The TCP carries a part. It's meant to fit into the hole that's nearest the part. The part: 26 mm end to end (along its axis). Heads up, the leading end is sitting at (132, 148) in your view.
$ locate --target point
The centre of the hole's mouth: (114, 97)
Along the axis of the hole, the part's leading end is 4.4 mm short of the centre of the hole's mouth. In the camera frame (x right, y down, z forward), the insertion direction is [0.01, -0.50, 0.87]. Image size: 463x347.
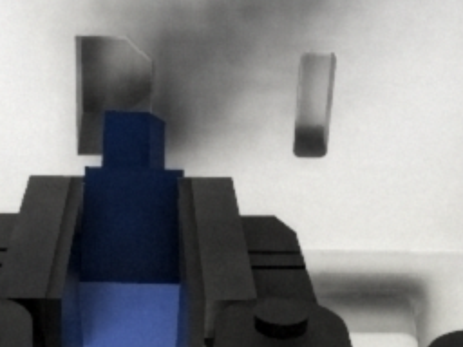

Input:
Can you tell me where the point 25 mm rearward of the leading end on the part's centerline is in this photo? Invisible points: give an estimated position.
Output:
(129, 316)
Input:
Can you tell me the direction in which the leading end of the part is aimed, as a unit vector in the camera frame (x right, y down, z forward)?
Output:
[0.01, -0.78, 0.63]
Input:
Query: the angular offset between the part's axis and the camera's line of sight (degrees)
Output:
55°
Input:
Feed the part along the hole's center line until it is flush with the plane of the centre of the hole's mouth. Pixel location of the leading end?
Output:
(133, 131)
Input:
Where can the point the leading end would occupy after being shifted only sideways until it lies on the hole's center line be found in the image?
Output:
(112, 114)
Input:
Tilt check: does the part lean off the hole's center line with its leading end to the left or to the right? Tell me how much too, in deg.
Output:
Left, 1°
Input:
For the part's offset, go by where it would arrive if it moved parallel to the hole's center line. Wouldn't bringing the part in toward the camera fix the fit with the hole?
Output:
Yes
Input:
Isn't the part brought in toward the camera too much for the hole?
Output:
No
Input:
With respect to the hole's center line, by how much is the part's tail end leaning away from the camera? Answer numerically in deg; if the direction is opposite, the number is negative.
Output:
21
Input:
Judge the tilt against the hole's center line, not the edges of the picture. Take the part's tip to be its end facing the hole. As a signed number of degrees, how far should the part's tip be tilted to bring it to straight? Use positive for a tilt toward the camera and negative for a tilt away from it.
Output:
-21°
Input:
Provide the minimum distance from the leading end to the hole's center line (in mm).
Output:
6 mm
